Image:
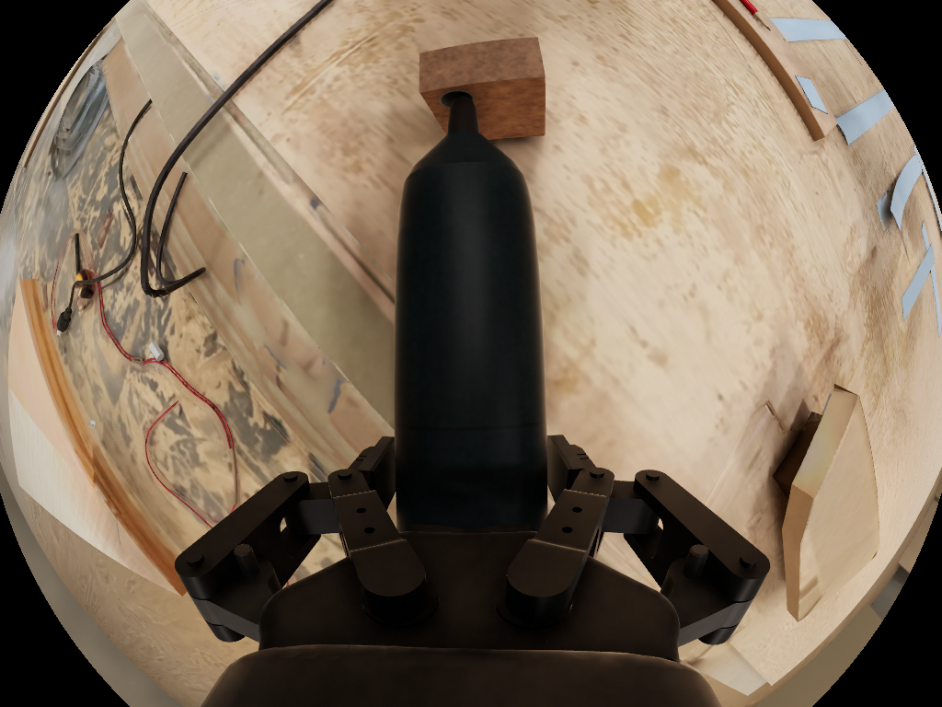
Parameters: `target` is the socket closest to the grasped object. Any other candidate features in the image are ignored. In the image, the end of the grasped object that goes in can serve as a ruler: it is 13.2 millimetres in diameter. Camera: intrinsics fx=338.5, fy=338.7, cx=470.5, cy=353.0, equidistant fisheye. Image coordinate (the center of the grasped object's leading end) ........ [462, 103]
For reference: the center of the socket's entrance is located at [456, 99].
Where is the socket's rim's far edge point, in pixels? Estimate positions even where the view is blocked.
[457, 107]
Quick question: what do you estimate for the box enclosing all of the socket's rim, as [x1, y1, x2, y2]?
[441, 91, 472, 107]
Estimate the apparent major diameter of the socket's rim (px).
32 px
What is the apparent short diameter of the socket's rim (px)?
16 px
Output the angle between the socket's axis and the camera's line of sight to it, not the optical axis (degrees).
55°
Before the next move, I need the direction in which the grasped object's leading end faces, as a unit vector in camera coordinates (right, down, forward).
[-0.02, -0.99, 0.11]
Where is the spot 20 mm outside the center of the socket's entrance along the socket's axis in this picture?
[458, 133]
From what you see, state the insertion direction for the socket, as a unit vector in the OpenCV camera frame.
[-0.05, -0.99, -0.15]
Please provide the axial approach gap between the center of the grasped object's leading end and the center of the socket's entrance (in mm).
2 mm
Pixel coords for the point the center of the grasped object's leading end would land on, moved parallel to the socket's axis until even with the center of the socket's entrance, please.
[462, 100]
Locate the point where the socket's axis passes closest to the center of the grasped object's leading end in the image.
[456, 103]
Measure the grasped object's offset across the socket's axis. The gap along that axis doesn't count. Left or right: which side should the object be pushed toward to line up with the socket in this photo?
left
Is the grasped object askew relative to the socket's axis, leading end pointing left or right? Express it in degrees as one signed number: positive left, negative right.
-1
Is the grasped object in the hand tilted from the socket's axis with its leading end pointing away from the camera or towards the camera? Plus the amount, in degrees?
Away, 14°
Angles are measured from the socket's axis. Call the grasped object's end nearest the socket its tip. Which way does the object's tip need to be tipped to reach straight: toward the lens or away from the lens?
Toward the lens, by 14°.
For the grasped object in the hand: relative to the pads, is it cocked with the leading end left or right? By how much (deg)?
Left, 1°
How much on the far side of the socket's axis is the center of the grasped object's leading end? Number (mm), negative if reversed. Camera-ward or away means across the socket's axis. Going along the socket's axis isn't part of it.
1
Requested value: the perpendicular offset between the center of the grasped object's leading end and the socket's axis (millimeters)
3 mm
